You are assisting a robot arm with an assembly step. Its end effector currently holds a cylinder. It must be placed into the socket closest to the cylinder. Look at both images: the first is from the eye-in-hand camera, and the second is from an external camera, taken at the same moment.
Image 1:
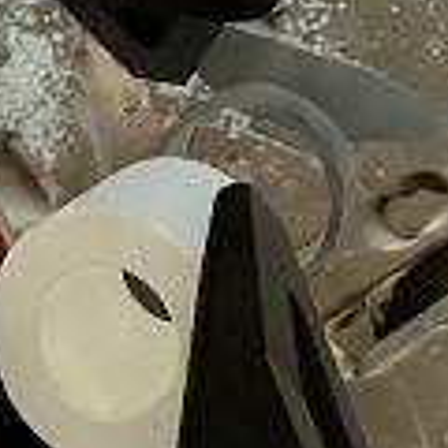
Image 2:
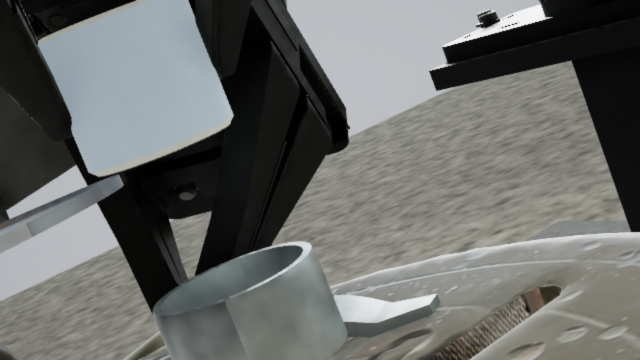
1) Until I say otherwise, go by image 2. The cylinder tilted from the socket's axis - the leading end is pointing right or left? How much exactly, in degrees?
Left, 0.4°

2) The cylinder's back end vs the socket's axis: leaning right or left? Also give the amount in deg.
Right, 0.4°

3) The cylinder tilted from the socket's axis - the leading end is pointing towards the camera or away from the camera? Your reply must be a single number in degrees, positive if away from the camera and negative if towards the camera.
0.0

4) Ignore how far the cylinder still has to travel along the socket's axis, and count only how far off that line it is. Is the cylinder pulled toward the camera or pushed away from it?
pulled

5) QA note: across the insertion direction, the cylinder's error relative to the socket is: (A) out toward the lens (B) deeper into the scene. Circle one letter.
A

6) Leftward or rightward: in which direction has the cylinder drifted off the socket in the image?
Leftward

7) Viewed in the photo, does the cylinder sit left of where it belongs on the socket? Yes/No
Yes
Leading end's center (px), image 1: (177, 262)
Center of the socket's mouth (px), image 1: (241, 197)
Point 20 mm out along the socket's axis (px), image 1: (214, 226)
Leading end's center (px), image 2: (164, 149)
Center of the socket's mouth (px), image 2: (232, 277)
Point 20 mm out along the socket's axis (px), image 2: (199, 197)
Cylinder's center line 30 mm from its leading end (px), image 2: (112, 23)
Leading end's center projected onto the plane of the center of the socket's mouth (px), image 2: (220, 283)
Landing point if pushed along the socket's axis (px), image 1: (227, 208)
